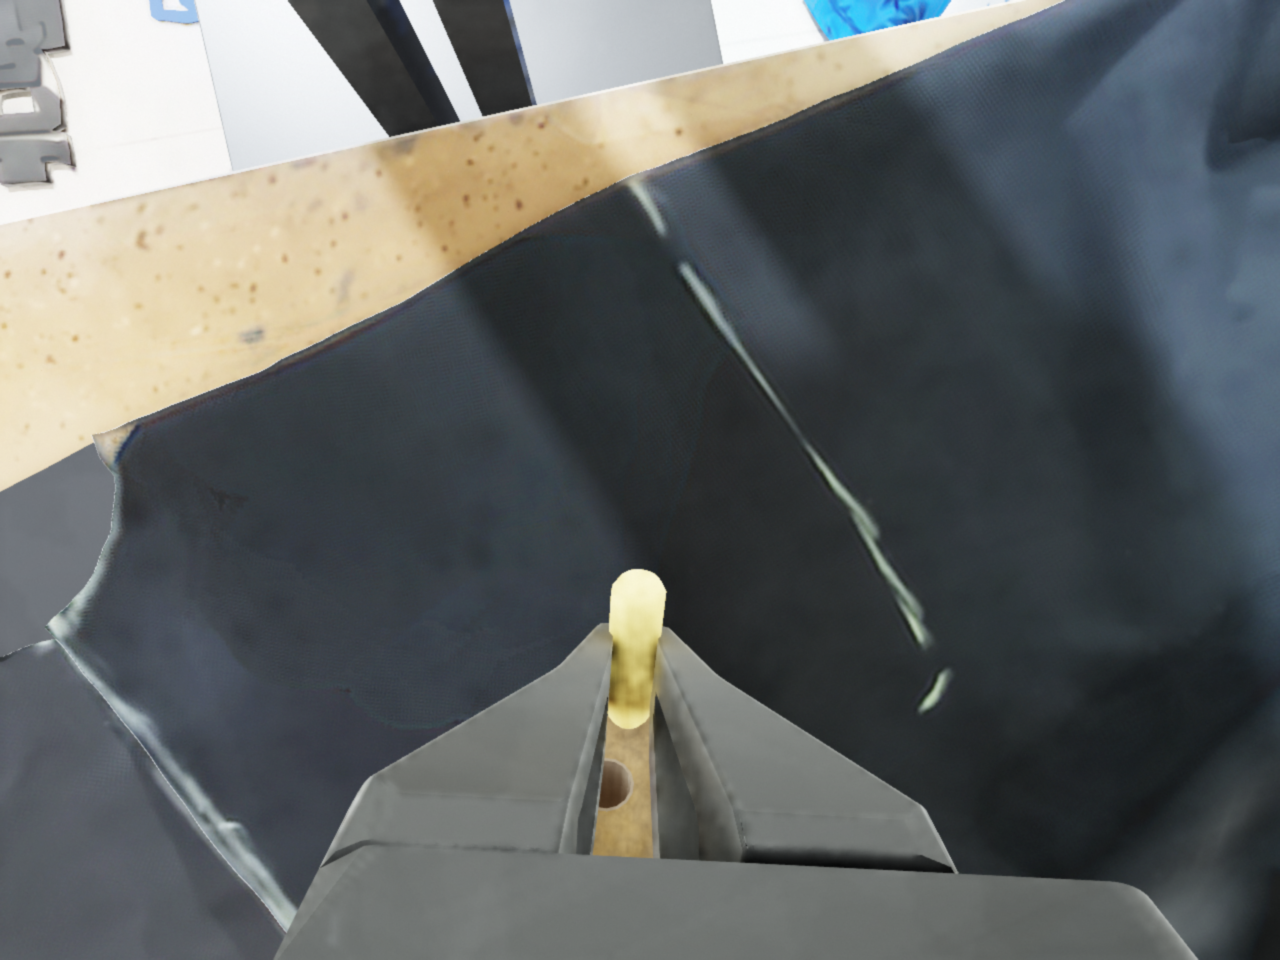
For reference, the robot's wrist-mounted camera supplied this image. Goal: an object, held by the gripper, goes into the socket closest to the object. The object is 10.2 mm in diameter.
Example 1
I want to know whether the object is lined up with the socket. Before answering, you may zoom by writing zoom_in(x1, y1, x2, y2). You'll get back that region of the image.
zoom_in(440, 540, 750, 850)
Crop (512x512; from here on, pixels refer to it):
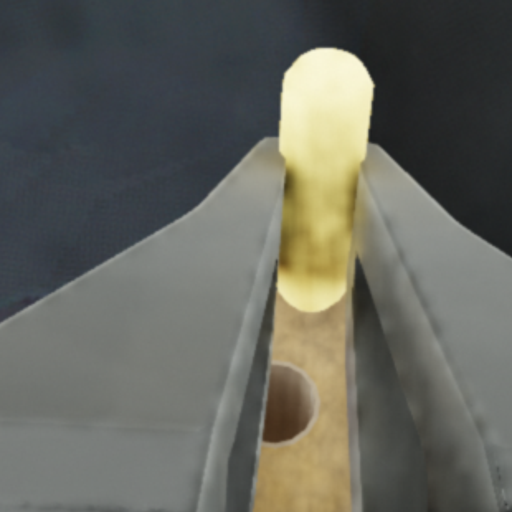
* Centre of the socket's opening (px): (273, 402)
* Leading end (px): (310, 292)
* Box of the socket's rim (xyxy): [231, 364, 315, 443]
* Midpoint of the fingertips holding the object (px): (317, 184)
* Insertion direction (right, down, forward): [-0.05, 0.85, 0.53]
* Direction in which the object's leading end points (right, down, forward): [-0.07, 0.85, 0.52]
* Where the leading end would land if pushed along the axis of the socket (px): (305, 359)
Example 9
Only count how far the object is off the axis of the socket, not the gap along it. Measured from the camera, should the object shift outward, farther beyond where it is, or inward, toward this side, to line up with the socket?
Inward
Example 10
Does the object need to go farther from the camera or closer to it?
Closer to the camera, by 6.5 mm.
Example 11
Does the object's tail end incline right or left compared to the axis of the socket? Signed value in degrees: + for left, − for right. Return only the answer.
-1
